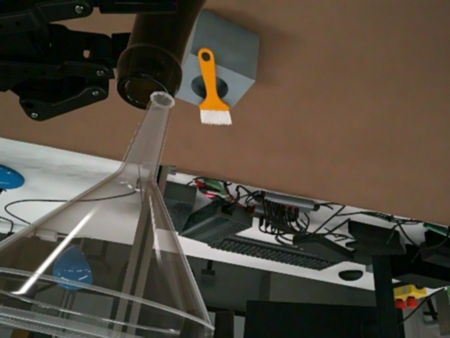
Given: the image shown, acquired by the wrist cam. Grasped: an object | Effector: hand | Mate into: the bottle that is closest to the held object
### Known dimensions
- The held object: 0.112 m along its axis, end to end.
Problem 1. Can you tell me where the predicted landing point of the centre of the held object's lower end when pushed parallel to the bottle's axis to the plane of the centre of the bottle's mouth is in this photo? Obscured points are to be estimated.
(163, 96)

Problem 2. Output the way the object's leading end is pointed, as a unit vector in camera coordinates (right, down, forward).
[0.19, -0.86, 0.48]

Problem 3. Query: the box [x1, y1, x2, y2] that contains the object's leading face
[150, 90, 175, 106]

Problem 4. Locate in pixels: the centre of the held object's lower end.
(162, 98)

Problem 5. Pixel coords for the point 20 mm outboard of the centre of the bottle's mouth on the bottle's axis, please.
(135, 126)

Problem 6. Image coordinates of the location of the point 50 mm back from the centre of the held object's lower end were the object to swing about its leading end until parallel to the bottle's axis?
(141, 189)

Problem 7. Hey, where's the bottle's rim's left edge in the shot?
(124, 87)

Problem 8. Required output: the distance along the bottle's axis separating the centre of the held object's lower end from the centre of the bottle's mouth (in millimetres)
1.6 mm

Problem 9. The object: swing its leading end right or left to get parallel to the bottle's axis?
Left

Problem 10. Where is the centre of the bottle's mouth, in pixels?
(144, 93)
